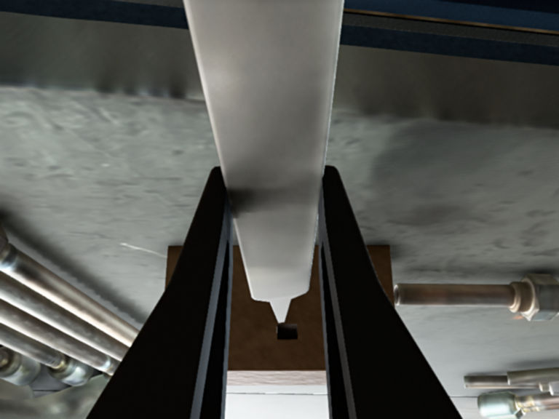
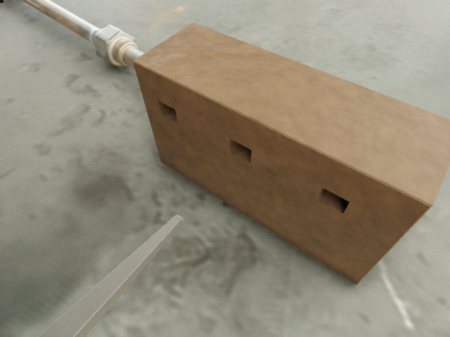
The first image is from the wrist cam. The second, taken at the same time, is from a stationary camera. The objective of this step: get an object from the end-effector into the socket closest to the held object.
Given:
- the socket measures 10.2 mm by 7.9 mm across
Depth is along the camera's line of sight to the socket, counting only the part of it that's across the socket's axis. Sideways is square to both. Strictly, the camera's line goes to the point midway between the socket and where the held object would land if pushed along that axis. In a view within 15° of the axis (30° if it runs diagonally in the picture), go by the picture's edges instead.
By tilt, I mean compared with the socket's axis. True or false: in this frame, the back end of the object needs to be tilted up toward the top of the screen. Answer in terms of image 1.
True

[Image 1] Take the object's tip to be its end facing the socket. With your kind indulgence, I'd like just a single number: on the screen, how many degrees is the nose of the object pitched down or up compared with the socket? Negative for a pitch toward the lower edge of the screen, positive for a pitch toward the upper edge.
+5°

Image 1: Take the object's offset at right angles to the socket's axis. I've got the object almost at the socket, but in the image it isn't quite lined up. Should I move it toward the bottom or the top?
top

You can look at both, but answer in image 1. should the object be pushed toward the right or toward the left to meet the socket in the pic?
toward the right

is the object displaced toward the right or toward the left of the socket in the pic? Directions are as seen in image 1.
toward the left

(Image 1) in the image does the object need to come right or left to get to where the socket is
right
